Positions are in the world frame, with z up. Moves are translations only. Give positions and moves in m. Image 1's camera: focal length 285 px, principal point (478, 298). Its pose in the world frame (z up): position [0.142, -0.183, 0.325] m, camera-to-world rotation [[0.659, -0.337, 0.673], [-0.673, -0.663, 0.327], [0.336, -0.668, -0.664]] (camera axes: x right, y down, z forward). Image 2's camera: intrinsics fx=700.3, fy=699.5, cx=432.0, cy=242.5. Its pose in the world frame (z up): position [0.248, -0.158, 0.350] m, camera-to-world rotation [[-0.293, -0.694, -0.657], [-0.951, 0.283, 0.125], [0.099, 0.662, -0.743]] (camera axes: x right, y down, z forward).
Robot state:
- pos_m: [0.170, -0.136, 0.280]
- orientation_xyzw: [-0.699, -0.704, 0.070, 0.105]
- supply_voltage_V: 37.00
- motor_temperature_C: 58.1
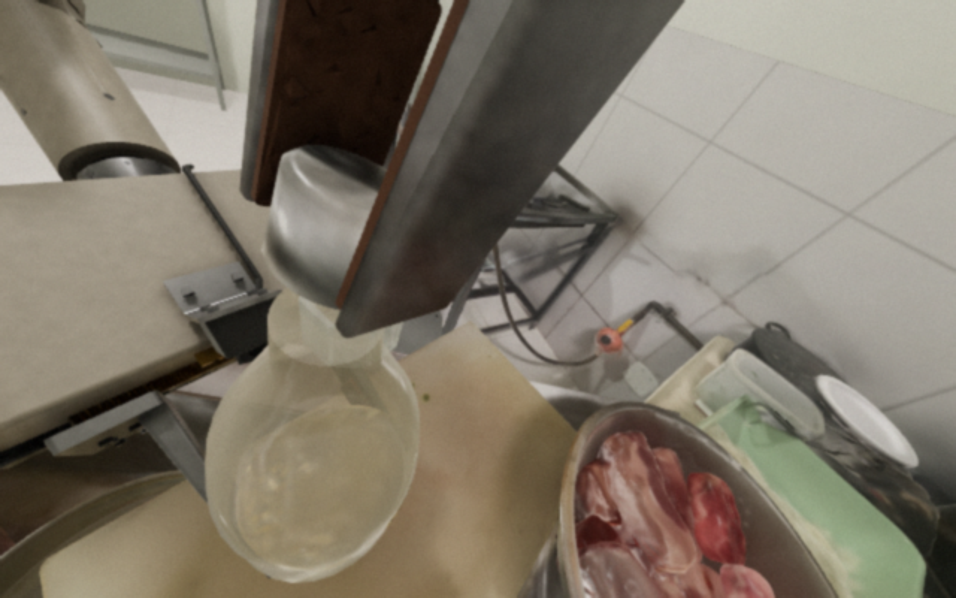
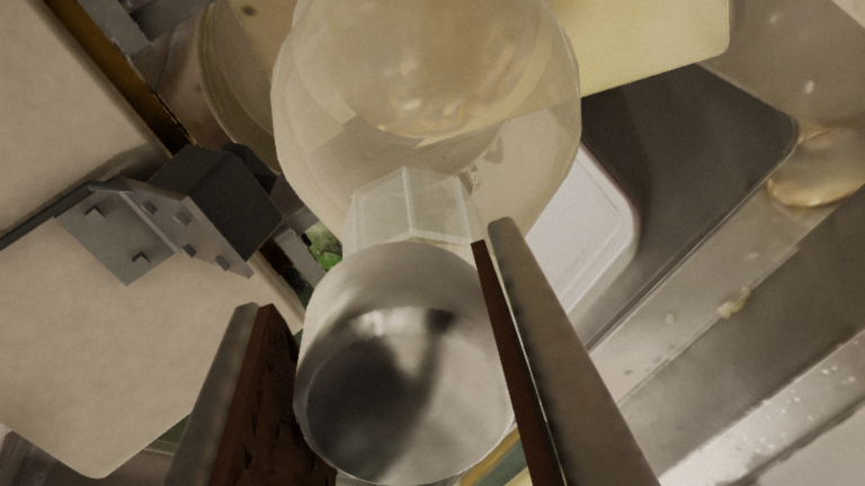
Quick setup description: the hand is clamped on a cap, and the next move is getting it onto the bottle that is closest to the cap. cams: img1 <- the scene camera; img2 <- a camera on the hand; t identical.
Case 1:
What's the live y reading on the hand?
-0.136

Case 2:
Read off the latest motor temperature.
58.1 C
